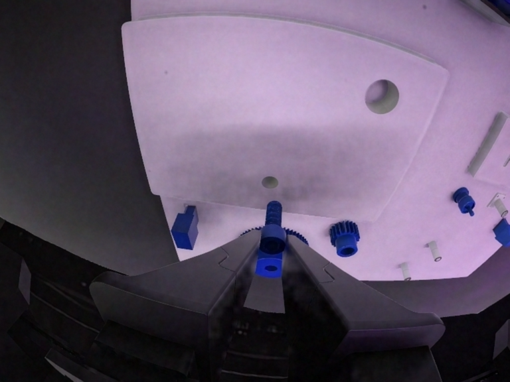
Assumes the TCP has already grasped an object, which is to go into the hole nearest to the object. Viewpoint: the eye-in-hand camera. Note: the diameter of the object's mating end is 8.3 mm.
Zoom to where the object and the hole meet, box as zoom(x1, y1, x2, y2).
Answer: zoom(210, 160, 330, 280)
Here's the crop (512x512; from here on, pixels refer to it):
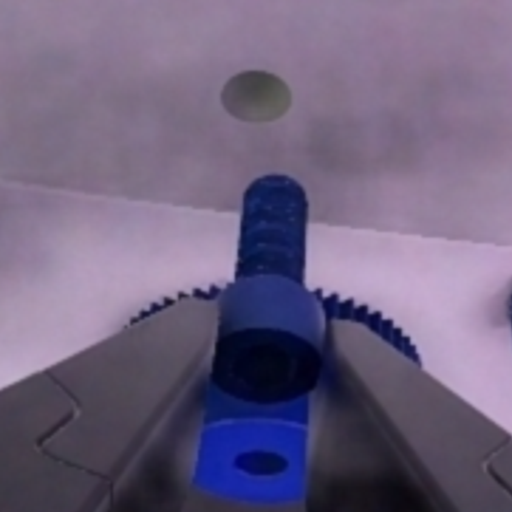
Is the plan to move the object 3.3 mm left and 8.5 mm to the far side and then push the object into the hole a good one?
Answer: Not yet. That move goes the wrong way. Swing the object's back end 7° to the far side, pivoting on its leading end. Shift the object 3.3 mm left and 8.5 mm to the near side. Then push it straight in.
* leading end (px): (275, 199)
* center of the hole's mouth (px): (256, 98)
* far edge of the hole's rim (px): (255, 124)
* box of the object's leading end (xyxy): [243, 174, 307, 223]
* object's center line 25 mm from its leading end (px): (268, 343)
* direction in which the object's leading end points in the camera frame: [0.09, -0.58, 0.81]
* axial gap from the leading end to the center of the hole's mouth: 9.5 mm
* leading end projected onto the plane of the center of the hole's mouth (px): (278, 147)
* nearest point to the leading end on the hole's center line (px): (252, 150)
